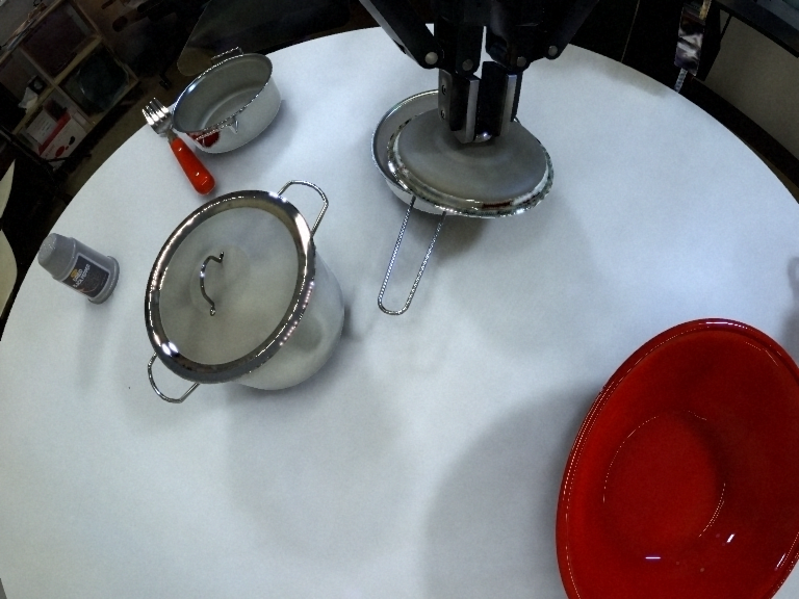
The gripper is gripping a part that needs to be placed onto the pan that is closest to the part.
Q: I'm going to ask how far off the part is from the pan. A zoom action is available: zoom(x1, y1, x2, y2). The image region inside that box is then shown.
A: zoom(320, 10, 660, 350)
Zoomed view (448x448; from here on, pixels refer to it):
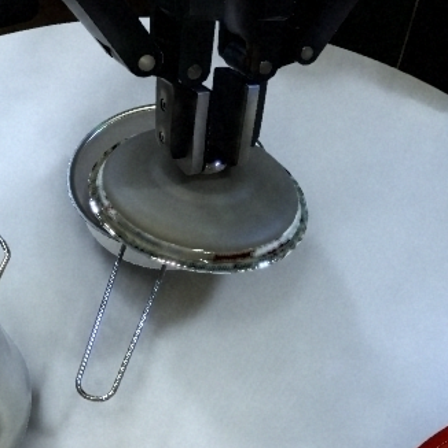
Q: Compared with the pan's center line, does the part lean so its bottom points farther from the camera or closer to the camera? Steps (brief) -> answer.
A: Bottom at (200, 190)
10 mm back along its center line: (203, 172)
If it were straight, that would be at (200, 174)
The difference has a component of 3.0 px farther from the camera
At about 1.75 px/mm, that's 3.0 / 1.75 = 1.7 mm
Its tail end leans asin(1.7 / 10) = 10° that way, so its bottom points closer to the camera
Answer: Closer
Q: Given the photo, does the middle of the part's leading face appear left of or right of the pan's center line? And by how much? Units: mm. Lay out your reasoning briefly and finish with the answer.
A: Bottom at (200, 190), pan at (168, 166)
Gap along the axis ≈ 13.2 mm
Pushed straight on, it lands at (199, 208)
Its miss has a component of 30.2 px right
Scale that way ≈ 2.16 px/mm
Offset = 30.2 / 2.16 = 14.0 mm
Answer: 14.0 mm right
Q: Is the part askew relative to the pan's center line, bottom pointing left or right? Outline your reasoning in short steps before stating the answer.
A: Bottom at (200, 190)
10 mm back along its center line: (203, 172)
If it were straight, that would be at (200, 174)
The difference has a component of 3.4 px right
At about 2.43 px/mm, that's 3.4 / 2.43 = 1.4 mm
Its tail end leans asin(1.4 / 10) = 8° that way, so its bottom points left
Answer: Left
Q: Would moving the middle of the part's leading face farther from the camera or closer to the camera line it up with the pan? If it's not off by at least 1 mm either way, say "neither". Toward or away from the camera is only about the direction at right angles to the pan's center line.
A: Farther
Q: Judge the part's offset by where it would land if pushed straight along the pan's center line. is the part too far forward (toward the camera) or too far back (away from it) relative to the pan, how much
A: too far forward, 26.5 mm
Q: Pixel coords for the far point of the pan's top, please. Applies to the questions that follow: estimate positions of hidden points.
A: (167, 102)
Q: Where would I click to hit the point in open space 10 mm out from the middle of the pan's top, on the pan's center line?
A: (167, 152)
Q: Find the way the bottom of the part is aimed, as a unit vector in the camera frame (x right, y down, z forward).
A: [-0.01, 0.48, 0.88]
